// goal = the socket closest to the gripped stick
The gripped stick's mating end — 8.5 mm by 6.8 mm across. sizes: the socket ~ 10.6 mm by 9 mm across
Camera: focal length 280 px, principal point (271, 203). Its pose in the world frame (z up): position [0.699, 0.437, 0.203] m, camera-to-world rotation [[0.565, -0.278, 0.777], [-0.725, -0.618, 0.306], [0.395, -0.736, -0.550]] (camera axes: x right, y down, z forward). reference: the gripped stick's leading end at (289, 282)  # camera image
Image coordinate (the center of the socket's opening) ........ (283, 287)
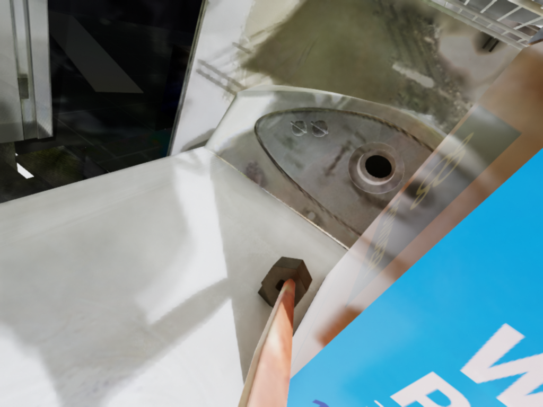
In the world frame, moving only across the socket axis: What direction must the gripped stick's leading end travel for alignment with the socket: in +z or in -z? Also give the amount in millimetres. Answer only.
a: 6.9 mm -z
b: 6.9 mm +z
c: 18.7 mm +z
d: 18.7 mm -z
a

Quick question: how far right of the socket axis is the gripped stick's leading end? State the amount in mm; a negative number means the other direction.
+5.6

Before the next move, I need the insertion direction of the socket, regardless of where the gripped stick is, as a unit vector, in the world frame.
[0.93, 0.13, -0.34]

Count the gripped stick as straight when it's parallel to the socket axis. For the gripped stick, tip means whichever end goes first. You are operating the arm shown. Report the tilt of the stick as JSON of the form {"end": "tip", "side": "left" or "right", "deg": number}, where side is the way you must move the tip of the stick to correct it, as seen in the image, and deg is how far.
{"end": "tip", "side": "right", "deg": 8}

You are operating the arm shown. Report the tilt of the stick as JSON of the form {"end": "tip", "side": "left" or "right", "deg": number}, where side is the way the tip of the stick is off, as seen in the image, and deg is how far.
{"end": "tip", "side": "left", "deg": 8}

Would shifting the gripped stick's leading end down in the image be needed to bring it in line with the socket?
yes

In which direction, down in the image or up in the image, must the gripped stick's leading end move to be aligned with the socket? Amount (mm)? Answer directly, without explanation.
5.1 mm down

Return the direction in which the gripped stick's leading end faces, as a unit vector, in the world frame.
[0.89, 0.27, -0.37]

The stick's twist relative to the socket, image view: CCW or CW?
CW

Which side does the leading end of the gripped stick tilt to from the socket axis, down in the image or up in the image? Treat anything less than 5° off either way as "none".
none

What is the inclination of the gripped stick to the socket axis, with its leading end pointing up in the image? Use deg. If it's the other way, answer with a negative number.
+3

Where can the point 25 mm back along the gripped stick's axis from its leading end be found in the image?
(286, 299)

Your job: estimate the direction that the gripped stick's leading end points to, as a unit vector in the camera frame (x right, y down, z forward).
[0.16, -0.14, 0.98]

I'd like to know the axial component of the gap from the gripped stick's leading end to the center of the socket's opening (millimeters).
2.3

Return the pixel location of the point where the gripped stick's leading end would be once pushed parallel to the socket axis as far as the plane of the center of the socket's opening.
(290, 281)

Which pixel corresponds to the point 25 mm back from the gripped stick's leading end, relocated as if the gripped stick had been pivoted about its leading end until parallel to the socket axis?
(280, 296)
